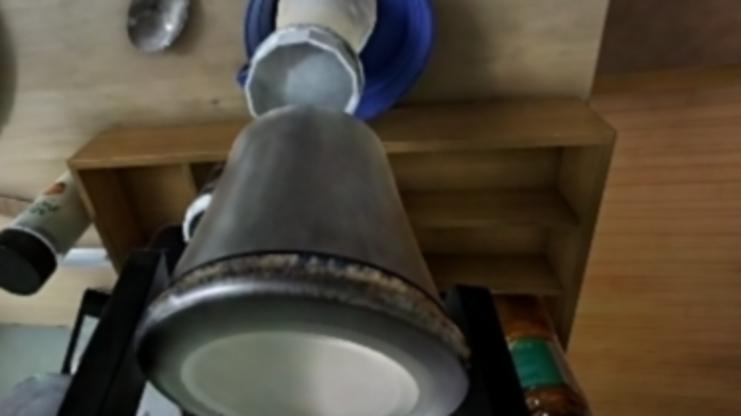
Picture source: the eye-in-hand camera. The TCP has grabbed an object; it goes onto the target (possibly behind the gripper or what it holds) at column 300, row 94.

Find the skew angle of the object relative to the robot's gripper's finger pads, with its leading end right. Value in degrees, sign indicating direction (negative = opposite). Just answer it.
0
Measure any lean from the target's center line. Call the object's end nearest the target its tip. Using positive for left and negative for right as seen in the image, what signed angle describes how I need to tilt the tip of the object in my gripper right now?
-6°
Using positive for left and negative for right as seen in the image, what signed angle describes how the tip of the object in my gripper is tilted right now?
6°
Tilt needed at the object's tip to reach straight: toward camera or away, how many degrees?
Away, 8°
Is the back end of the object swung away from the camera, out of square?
Yes
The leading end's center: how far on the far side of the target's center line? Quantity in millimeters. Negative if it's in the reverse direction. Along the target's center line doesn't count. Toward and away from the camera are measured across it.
6.3
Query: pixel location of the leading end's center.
(307, 169)
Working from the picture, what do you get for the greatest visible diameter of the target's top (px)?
114
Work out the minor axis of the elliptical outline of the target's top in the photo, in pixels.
104
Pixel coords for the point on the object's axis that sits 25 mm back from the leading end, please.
(304, 233)
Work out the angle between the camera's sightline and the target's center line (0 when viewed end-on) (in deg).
24
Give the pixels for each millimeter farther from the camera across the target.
2.4
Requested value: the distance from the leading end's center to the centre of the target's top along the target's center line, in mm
39.7
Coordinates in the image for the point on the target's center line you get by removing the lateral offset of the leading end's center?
(284, 145)
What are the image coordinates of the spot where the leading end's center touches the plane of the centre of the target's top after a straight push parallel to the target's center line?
(318, 114)
